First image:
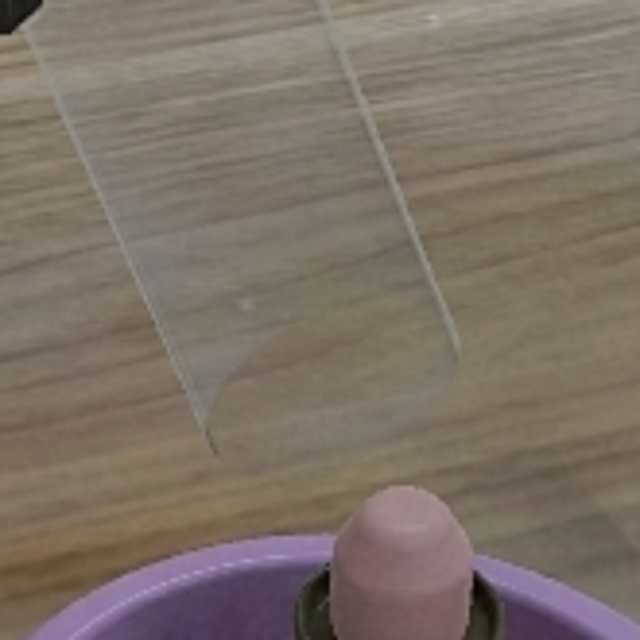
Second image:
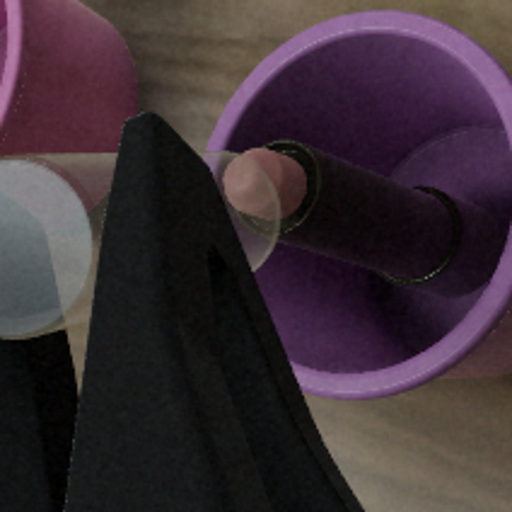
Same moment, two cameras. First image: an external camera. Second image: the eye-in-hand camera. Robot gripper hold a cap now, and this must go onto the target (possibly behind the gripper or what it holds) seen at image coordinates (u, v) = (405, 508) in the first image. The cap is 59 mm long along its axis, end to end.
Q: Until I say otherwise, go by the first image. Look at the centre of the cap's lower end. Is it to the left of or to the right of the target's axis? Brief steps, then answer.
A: Leading end at (330, 385), target at (405, 508)
Gap along the axis ≈ 6.6 mm
Pushed straight on, it lands at (329, 457)
Its miss has a component of 78.0 px left
Scale that way ≈ 14.03 px/mm
Offset = 78.0 / 14.03 = 5.6 mm
Answer: left

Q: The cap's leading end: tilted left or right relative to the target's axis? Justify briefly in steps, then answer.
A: Leading end at (330, 385)
30 mm back along its center line: (181, 38)
If it were straight, that would be at (339, 16)
The difference has a component of 158.6 px left
At about 15.2 px/mm, that's 158.6 / 15.2 = 10.4 mm
Its tail end leans asin(10.4 / 30) = 20° that way, so its leading end points right
Answer: right

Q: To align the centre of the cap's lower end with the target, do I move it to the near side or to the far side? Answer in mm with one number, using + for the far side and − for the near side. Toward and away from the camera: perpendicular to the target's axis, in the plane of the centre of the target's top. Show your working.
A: The first image: leading end at (330, 385), target at (405, 508)
The second image: leading end at (213, 218), target at (238, 174)
Let g be the gap along the axis, d the offset away from the first image's camera, and s the offset to the right in the first image
s ≈ -5.6 mm
In the first image it looks 8.5 mm out along the axis: 0.78 g + 0.63 d + 0.01 s = 8.5
In the second image it looks 7.1 mm across the axis (down is positive): 0.94 d - 0.35 s = 7.1
Solving: g = 6.6 mm, d = 5.5 mm
Answer: -5.5
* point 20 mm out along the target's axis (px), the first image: (416, 275)
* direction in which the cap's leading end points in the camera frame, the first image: [0.41, 0.82, 0.41]
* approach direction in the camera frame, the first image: [0.07, 0.86, 0.51]
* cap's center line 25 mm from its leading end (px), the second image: (145, 227)
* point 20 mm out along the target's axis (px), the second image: (156, 144)
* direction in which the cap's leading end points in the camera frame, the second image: [0.37, -0.01, 0.93]
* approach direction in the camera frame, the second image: [0.60, 0.21, 0.77]
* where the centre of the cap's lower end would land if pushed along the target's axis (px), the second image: (239, 226)

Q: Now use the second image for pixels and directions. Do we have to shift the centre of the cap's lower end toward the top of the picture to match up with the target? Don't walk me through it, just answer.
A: yes

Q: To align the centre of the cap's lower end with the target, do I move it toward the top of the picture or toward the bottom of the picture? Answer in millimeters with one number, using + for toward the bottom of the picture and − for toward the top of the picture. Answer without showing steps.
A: -7.2
